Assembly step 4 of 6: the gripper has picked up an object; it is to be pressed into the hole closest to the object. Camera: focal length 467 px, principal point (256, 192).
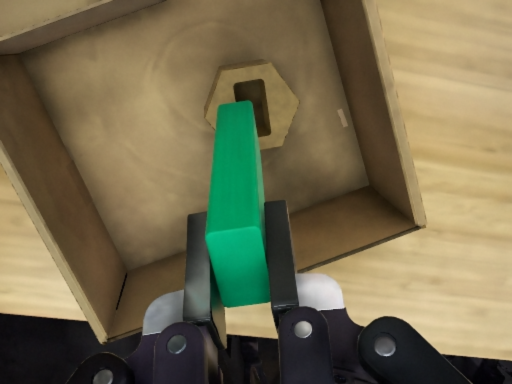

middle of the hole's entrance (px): (252, 109)
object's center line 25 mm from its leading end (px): (239, 159)
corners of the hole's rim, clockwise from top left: (232, 83), (263, 78), (271, 135), (241, 140)
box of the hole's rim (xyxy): [232, 78, 271, 140]
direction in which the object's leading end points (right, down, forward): [-0.03, -0.54, 0.84]
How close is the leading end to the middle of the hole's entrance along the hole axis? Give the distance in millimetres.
Can't tell exactly when looking along the axis: about 28 to 53 mm. A side view would help.
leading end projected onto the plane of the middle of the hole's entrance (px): (234, 118)
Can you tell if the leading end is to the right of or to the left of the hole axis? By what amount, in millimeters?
9 mm left
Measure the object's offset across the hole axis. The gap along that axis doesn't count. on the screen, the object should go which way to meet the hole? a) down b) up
b
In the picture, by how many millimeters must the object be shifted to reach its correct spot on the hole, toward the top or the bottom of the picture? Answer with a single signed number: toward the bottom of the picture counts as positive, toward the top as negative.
-4 mm
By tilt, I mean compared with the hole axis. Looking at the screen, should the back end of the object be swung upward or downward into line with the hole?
upward
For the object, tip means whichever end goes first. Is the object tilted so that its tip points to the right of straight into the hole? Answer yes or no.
yes
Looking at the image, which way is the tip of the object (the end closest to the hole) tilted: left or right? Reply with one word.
right
